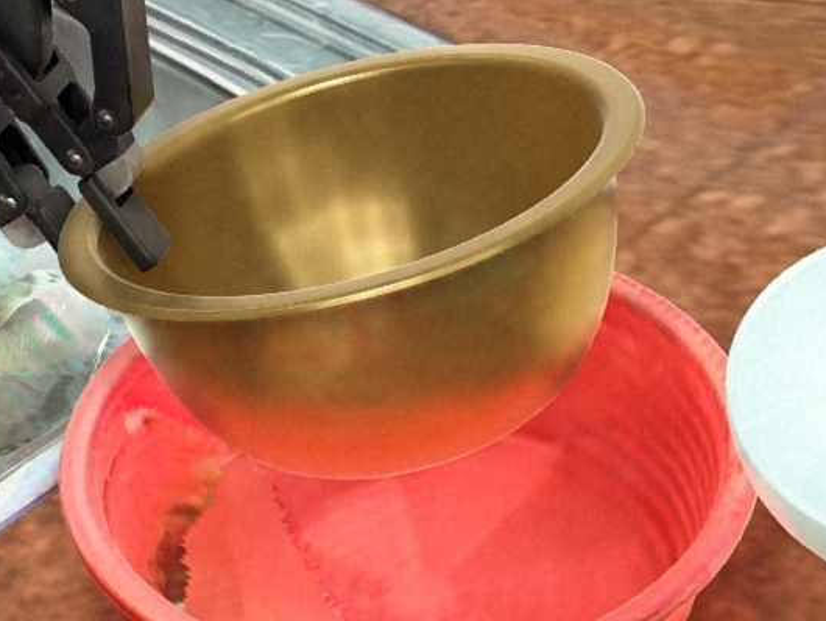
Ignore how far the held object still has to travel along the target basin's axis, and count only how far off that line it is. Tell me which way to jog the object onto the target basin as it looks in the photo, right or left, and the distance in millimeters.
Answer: Left, 1.5 millimeters
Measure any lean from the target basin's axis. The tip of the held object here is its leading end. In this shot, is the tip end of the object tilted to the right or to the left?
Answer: It's tilted to the right.
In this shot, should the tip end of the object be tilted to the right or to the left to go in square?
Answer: It should be tilted to the left.
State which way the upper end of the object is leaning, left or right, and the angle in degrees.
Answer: Left, 11 degrees
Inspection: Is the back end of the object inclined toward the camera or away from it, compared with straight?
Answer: The back end is inclined 13° away from the camera.
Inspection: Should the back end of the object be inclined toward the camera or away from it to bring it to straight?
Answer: The back end should be inclined 13° toward the camera.
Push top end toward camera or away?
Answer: toward
